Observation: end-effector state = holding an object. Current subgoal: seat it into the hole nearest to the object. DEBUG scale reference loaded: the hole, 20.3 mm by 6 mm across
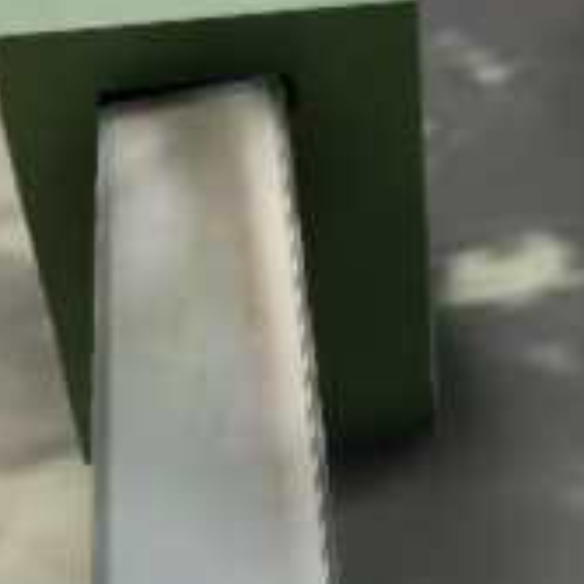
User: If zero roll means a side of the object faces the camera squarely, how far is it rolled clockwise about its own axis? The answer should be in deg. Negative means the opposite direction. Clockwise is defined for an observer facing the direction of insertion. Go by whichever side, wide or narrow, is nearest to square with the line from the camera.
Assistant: -10.7
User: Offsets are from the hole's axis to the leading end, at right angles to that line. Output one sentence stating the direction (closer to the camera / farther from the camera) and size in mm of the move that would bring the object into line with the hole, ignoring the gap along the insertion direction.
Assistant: Move it 1.7 mm farther from the camera.
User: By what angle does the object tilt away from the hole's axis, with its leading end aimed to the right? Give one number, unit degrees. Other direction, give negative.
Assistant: -1.5
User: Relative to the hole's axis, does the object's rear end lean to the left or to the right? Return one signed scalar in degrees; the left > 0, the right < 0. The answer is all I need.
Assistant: -1.5
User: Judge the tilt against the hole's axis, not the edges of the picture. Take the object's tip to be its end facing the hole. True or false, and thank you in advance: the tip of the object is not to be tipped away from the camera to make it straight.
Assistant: False
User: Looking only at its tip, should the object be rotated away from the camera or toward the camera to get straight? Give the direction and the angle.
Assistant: Away from the camera, 4.3°
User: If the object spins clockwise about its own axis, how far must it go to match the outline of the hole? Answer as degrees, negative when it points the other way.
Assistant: 6.5
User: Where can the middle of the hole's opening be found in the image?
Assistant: (194, 103)
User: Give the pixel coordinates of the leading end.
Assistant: (192, 103)
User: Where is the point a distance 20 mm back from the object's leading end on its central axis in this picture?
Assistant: (200, 281)
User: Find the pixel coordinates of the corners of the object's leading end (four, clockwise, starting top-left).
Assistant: (95, 105), (279, 73), (287, 100), (106, 132)
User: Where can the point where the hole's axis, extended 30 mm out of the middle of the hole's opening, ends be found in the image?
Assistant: (198, 362)
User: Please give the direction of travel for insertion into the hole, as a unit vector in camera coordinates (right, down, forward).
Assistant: [-0.08, -0.63, 0.77]
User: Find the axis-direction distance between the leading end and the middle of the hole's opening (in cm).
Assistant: 0.15 cm
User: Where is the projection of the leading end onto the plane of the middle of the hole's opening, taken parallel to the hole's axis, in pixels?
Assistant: (192, 91)
